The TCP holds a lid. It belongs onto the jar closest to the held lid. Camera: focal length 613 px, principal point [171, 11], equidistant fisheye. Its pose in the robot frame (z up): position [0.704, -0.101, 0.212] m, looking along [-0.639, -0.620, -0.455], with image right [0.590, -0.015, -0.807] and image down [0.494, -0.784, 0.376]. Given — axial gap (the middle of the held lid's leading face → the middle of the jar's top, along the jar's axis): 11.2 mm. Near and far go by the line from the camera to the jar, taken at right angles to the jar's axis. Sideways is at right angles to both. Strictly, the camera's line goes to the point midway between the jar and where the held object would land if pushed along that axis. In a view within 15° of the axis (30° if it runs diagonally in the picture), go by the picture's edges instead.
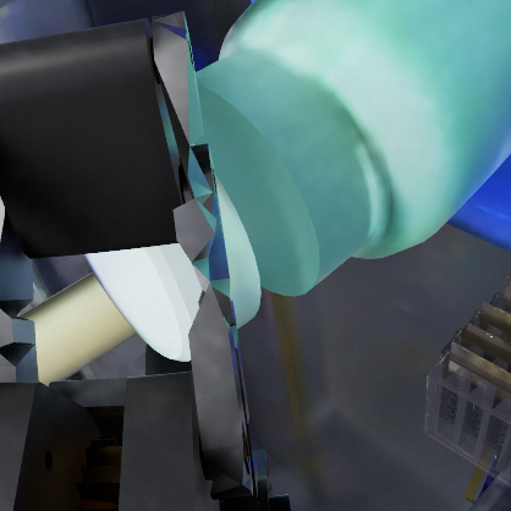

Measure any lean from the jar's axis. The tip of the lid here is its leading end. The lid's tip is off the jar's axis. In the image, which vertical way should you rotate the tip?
Up

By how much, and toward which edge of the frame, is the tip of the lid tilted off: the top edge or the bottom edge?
2° toward the bottom edge

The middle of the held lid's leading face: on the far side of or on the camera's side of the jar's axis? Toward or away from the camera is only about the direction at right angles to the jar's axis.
far side

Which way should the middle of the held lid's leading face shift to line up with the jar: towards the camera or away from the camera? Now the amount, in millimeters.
9.6 mm towards

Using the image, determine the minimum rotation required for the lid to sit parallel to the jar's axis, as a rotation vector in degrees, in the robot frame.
[2, 1, 0]

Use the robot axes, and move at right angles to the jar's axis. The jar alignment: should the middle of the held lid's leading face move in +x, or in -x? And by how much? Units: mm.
7.9 mm +x

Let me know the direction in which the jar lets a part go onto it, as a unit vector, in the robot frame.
[0.00, 0.00, -1.00]

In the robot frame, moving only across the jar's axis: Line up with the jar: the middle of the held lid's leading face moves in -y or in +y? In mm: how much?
6.7 mm +y

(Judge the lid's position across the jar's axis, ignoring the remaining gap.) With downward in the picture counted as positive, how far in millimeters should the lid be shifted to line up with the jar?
+3.9 mm

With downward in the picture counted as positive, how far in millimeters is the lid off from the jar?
-3.9 mm

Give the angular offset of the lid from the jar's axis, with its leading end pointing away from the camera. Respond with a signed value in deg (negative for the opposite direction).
1

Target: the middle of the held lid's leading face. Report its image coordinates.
[173, 211]

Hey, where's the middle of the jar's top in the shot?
[229, 194]

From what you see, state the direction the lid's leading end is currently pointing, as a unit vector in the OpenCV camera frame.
[0.82, -0.34, 0.46]

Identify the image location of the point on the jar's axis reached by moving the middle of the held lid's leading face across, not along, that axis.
[193, 218]

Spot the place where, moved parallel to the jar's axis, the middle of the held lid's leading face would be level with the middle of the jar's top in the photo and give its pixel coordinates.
[208, 189]
